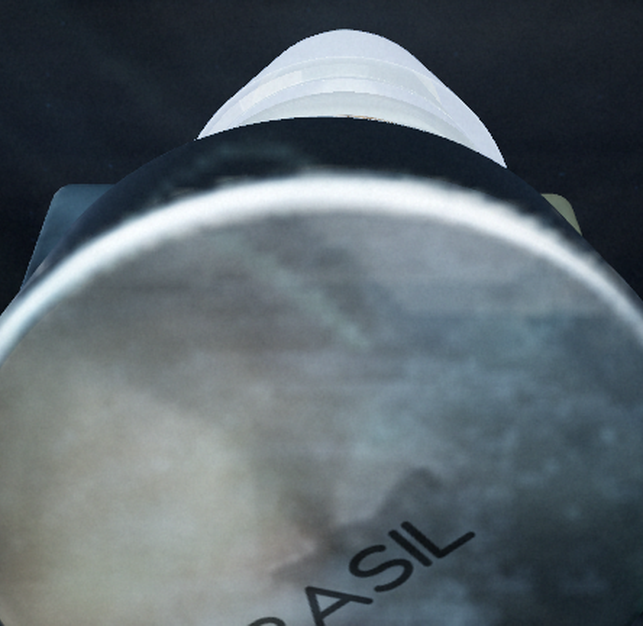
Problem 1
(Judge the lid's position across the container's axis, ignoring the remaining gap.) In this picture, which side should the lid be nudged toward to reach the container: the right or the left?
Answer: It should be nudged toward the right.
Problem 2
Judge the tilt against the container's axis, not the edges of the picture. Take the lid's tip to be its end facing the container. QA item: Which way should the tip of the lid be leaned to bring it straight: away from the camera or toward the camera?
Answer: The tip should be leaned 3° away from the camera.
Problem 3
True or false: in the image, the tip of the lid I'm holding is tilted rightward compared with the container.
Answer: False
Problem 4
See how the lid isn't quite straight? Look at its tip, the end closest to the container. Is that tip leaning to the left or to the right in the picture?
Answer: Left
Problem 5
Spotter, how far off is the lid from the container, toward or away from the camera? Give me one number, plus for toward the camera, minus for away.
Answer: -1 mm
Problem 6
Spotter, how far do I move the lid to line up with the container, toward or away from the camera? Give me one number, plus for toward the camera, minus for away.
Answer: +1 mm
